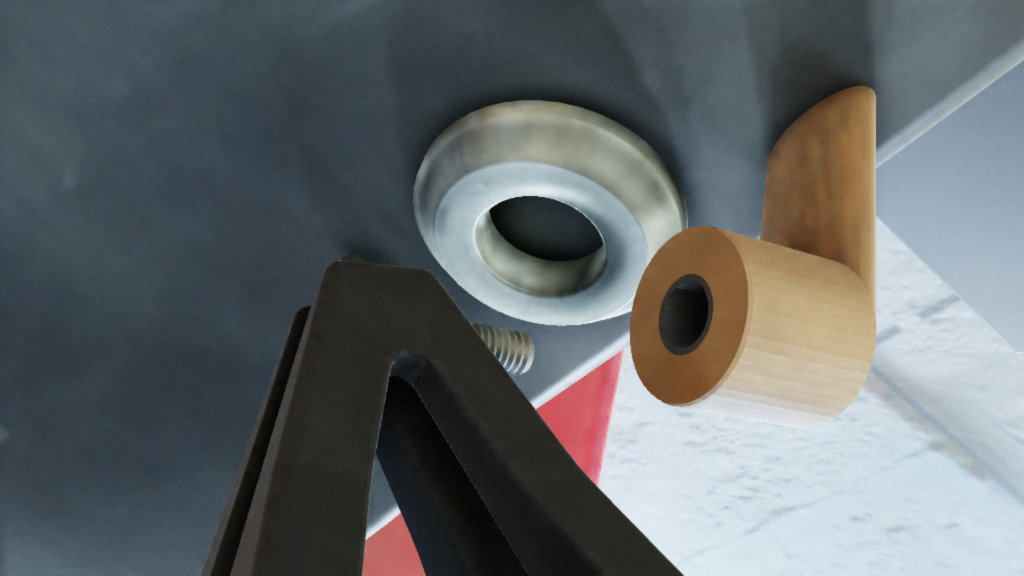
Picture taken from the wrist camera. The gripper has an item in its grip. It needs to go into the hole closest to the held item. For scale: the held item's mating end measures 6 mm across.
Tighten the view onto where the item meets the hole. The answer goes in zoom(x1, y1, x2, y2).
zoom(430, 150, 790, 510)
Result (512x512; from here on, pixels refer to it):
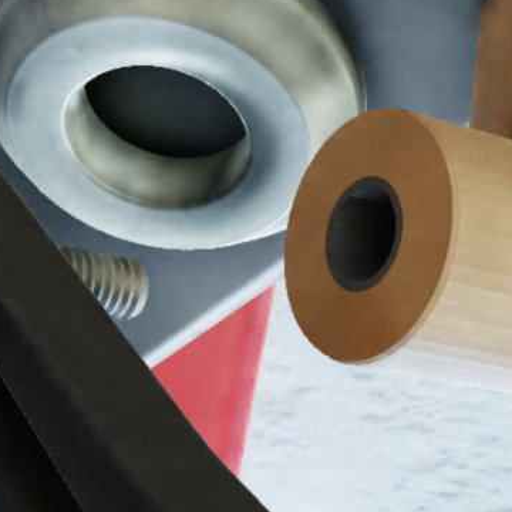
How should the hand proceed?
Swing the item's back end 4.6 deg closer to the camera, pivoting on its leading end. Move the item 9.3 mm up in the image and 21.6 mm closer to the camera. Then push it straight in.
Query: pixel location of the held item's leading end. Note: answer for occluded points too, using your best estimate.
(136, 291)
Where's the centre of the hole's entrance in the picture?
(362, 234)
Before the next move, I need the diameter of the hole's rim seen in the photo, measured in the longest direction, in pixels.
99 px
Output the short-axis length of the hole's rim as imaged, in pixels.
62 px
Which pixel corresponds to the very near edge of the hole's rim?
(394, 239)
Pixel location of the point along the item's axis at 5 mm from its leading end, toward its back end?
(90, 282)
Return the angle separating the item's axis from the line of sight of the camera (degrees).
63.2 deg
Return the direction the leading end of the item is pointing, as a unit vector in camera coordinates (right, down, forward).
[0.88, 0.19, 0.43]
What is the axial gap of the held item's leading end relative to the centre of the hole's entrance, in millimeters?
8.3 mm
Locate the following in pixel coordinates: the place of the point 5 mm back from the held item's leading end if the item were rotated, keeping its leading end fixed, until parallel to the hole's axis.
(92, 283)
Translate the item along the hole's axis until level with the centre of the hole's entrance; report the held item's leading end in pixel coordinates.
(207, 304)
